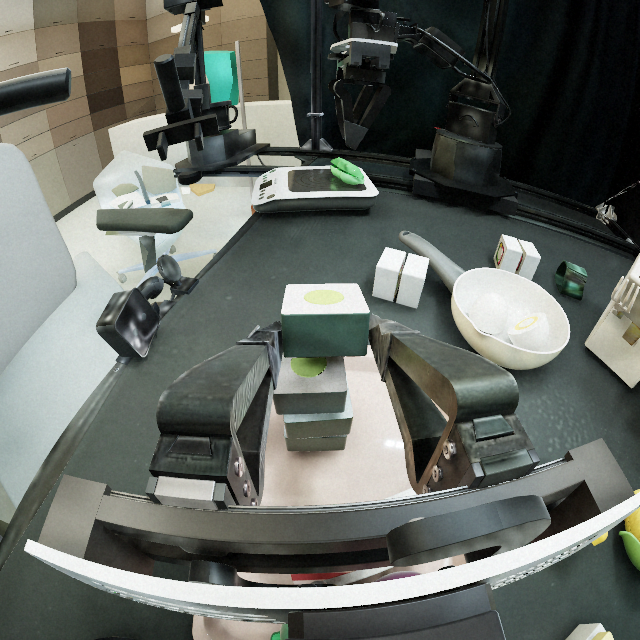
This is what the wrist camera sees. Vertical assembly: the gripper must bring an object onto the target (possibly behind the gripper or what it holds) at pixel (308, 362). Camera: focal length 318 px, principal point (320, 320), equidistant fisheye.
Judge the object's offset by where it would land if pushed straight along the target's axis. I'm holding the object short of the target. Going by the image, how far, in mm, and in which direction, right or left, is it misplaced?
7.7 mm, right
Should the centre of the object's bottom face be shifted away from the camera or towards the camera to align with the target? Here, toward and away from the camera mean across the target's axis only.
towards
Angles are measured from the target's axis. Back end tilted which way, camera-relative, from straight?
Away from the camera.
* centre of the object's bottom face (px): (323, 337)
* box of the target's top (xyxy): [270, 334, 348, 393]
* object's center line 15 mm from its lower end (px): (323, 309)
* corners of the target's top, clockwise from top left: (274, 336), (341, 334), (348, 391), (270, 393)
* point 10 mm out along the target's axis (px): (308, 349)
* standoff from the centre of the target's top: 14.6 mm
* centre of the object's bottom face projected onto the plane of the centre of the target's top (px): (323, 357)
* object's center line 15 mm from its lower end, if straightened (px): (324, 314)
